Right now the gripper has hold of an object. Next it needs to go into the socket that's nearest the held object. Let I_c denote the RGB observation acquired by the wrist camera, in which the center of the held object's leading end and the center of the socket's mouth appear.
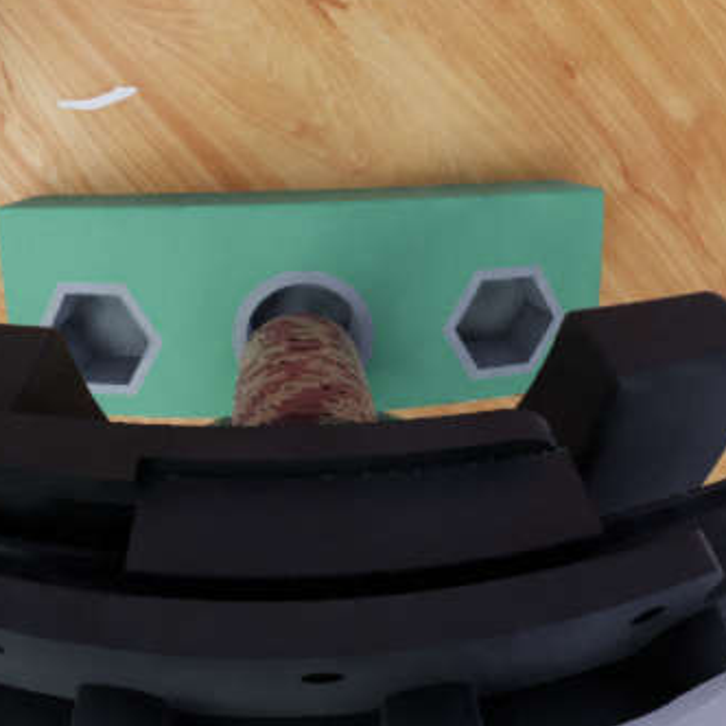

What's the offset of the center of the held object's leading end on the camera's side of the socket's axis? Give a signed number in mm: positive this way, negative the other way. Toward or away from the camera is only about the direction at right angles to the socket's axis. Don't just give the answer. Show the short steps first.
Leading end at (300, 368), socket at (303, 339)
Gap along the axis ≈ 11.9 mm
Pushed straight in, it lands at (298, 354)
Its miss has a component of 14.9 px away from the camera
Scale that way ≈ 2.63 px/mm
Offset = 14.9 / 2.63 = 5.7 mm
Answer: -5.7
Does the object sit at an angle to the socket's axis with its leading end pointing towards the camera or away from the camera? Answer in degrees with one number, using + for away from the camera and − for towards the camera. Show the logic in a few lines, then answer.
Leading end at (300, 368)
30 mm back along its center line: (303, 411)
If it were straight, that would be at (304, 408)
The difference has a component of 2.2 px away from the camera
At about 3.04 px/mm, that's 2.2 / 3.04 = 0.7 mm
Its tail end leans asin(0.7 / 30) = 1° that way, so its leading end points towards the camera
Answer: -1
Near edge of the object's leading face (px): (293, 313)
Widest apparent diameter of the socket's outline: 115 px
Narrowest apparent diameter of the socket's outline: 107 px
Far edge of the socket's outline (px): (309, 391)
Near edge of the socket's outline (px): (297, 284)
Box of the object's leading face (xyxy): [240, 313, 358, 418]
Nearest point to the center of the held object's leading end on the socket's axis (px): (305, 351)
